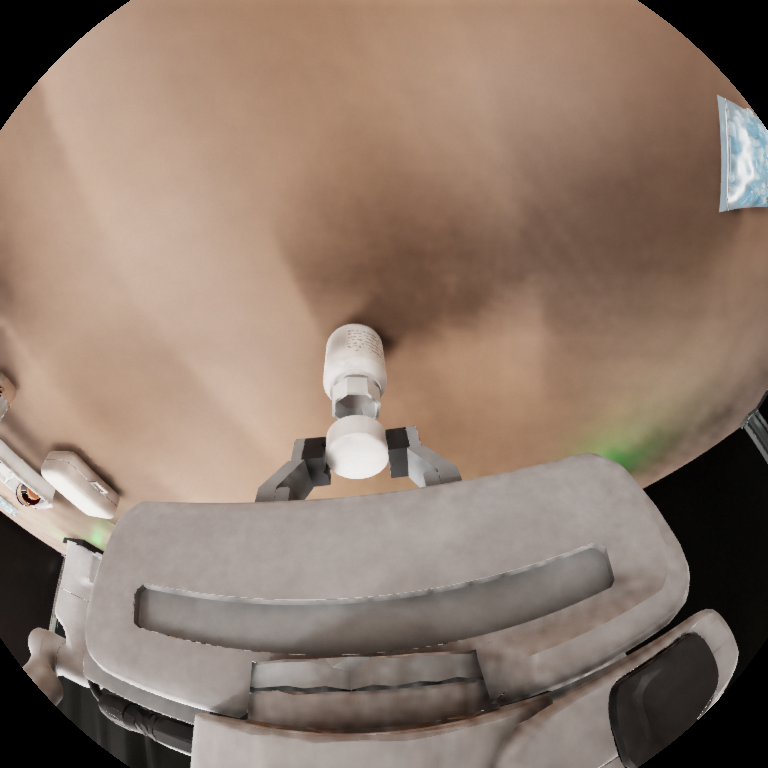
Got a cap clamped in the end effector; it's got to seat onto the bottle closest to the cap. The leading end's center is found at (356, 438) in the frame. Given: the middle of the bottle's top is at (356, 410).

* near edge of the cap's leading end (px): (355, 414)
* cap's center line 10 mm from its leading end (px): (357, 452)
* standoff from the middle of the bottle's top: 7 mm
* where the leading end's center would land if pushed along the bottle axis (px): (356, 428)
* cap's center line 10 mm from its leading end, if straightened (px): (357, 454)
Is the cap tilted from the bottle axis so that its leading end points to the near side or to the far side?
far side
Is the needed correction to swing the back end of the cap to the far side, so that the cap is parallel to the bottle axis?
yes
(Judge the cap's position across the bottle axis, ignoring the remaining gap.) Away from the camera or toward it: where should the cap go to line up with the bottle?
Toward it
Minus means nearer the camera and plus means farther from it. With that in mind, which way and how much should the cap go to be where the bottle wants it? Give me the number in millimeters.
-13 mm
